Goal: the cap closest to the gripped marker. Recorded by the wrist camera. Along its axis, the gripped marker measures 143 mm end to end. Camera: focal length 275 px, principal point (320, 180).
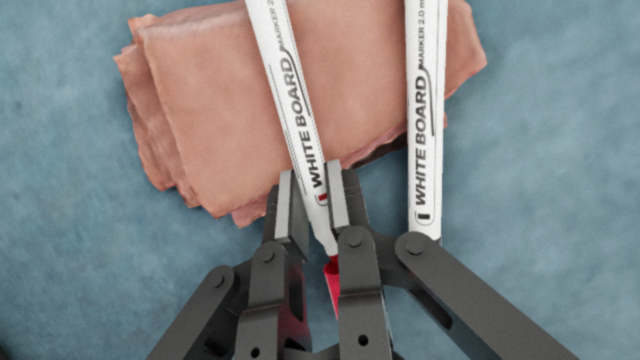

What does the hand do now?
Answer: It's lined up and straight, so slide it straight in.
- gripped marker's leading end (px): (335, 262)
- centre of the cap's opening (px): (337, 266)
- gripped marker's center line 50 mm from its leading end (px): (310, 169)
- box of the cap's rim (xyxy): [324, 258, 350, 274]
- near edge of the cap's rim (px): (339, 273)
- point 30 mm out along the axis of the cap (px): (321, 212)
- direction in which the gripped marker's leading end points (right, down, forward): [0.24, 0.93, 0.28]
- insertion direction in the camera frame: [0.26, 0.93, 0.27]
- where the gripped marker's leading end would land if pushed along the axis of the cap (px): (336, 264)
